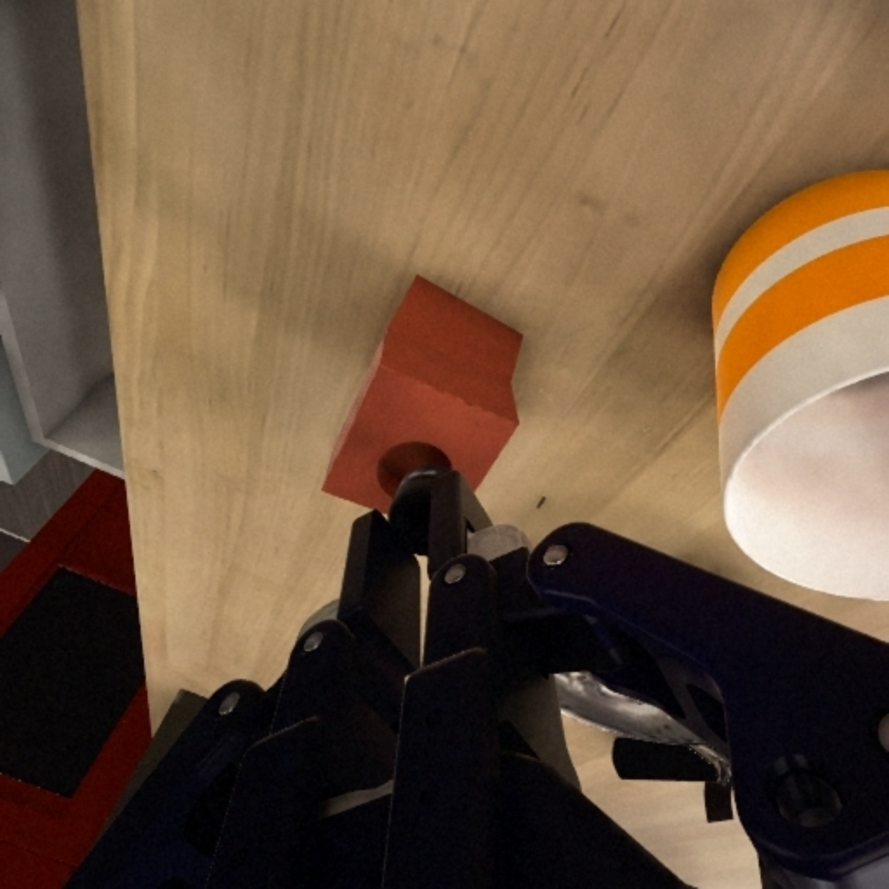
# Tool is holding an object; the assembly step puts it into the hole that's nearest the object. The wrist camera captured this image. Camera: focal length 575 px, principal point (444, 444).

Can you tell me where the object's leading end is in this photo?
(433, 497)
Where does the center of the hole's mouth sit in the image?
(414, 473)
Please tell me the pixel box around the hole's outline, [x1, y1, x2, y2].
[376, 441, 453, 504]
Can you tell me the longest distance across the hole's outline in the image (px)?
77 px
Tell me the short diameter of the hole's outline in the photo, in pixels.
62 px
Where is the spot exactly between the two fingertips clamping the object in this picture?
(424, 520)
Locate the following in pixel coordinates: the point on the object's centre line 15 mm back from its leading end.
(426, 521)
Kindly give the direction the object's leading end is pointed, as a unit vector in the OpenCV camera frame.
[0.09, -0.32, 0.94]
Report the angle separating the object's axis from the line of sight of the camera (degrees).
25 degrees
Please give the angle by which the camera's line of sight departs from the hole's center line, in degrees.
36 degrees
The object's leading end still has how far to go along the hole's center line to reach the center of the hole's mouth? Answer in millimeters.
13.8 mm
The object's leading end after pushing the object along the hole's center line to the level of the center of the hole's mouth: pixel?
(433, 469)
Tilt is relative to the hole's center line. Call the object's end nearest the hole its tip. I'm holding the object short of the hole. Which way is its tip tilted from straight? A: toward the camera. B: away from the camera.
B
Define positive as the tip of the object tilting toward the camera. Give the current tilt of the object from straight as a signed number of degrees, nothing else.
-14
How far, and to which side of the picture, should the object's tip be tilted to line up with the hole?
6° to the left
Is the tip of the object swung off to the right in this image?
Yes.
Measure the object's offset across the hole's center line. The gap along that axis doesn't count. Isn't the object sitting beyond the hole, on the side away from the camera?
No
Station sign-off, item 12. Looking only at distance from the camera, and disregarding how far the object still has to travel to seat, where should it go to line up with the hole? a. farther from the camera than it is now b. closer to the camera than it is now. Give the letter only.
a
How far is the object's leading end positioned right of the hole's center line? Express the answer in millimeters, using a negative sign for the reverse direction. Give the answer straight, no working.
+5.6
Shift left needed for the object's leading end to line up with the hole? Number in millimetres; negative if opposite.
+5.6
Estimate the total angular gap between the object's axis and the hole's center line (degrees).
16 degrees
